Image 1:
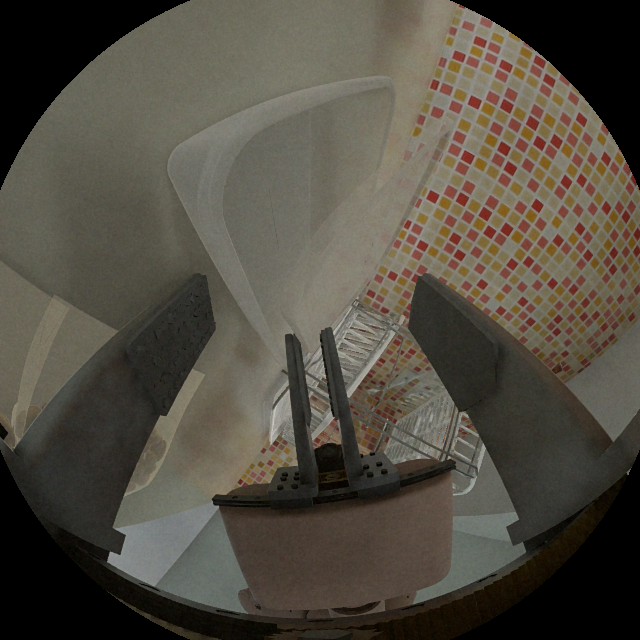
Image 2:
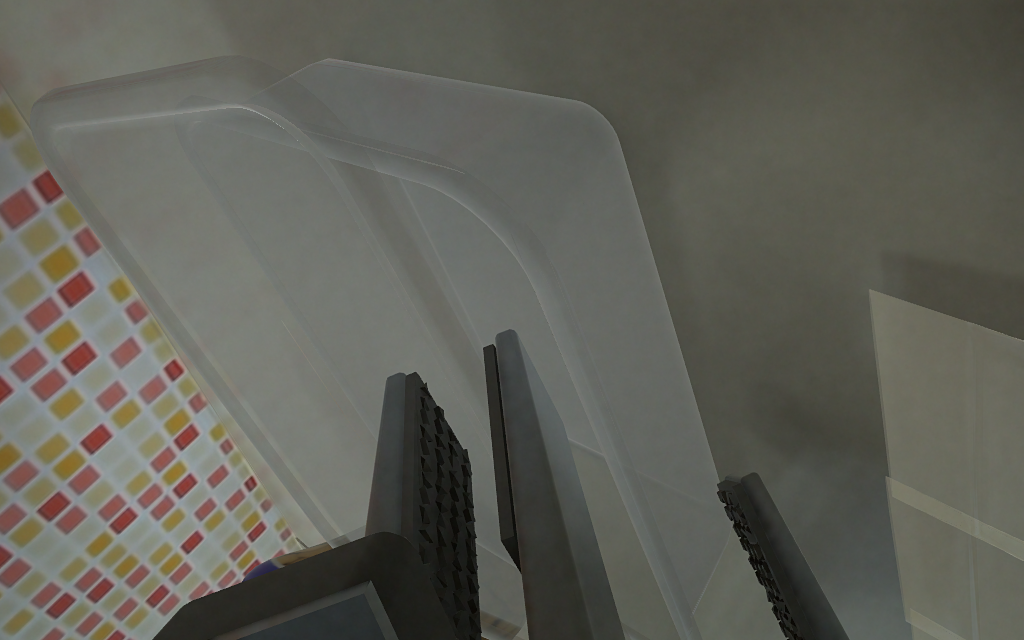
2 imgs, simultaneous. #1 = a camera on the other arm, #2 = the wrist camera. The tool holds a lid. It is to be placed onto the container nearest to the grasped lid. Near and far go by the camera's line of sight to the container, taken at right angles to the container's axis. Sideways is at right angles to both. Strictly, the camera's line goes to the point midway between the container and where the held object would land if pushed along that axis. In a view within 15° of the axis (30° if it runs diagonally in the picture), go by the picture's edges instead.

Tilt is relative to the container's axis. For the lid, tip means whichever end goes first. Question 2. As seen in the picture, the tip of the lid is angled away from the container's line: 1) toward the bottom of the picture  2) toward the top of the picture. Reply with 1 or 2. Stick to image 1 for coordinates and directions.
2

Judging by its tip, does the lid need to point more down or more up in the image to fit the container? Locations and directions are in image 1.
down

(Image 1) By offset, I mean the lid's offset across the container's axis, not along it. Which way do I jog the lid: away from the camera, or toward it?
toward
